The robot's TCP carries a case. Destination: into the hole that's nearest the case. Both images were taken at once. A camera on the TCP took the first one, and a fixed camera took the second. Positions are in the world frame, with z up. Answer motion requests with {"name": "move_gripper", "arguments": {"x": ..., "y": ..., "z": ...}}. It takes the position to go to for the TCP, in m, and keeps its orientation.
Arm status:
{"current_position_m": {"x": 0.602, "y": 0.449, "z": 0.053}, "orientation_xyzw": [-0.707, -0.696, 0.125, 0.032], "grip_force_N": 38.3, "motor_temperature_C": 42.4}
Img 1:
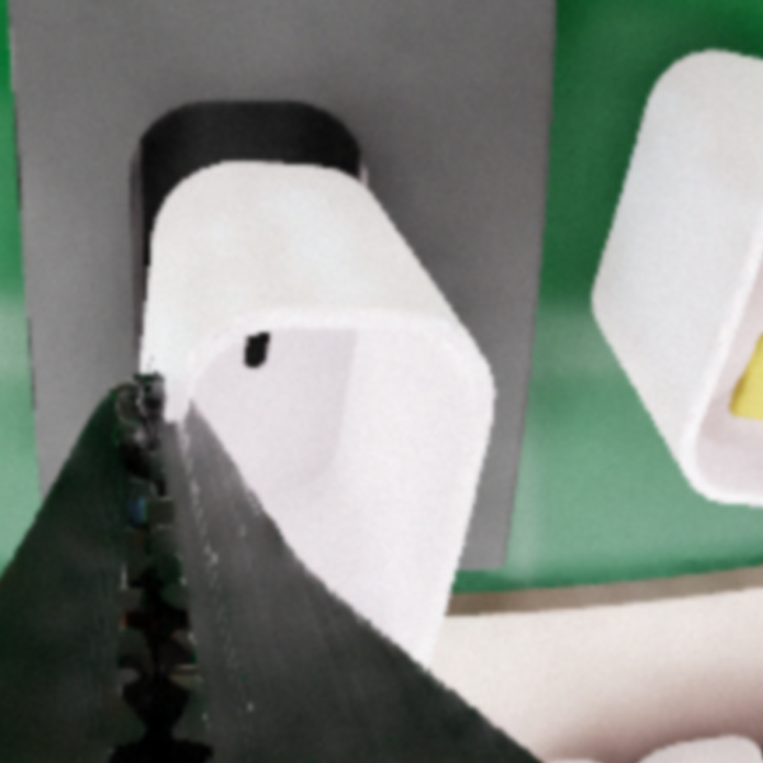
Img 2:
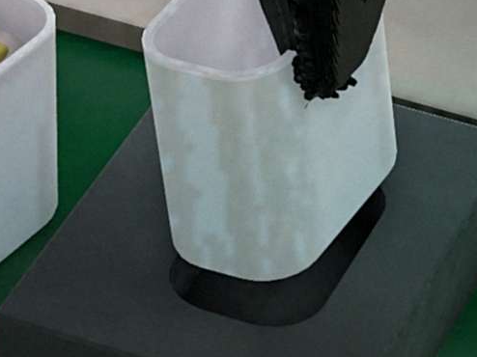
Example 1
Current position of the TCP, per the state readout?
{"x": 0.602, "y": 0.449, "z": 0.053}
